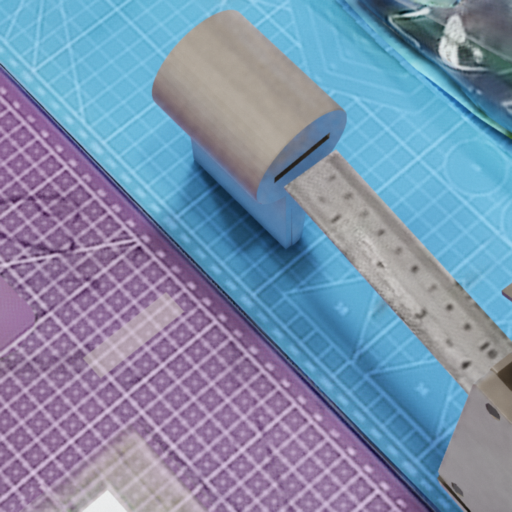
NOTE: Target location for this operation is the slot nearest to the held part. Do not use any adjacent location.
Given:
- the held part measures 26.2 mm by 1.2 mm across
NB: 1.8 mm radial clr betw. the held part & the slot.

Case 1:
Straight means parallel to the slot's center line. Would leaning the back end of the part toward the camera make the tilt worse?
Yes
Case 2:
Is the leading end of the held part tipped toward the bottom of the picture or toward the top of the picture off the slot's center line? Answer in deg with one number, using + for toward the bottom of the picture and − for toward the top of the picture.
-4
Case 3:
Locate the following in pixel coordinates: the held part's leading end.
(310, 168)
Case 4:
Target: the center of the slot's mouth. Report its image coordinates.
(302, 157)
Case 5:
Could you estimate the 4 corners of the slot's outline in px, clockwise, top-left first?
(274, 177), (329, 132), (329, 138), (274, 183)
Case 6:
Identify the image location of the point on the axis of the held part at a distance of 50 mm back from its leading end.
(393, 260)
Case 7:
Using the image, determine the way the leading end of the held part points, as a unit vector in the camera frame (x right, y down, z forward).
[-0.62, -0.72, 0.31]
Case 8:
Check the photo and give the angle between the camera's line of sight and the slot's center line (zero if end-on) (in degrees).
72°
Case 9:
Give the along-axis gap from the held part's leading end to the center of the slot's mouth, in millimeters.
6 mm
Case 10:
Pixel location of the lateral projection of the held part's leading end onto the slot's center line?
(312, 167)
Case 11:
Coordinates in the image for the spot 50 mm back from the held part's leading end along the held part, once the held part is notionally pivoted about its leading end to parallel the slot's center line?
(400, 254)
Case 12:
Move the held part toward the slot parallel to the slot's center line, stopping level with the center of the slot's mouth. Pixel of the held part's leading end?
(300, 159)
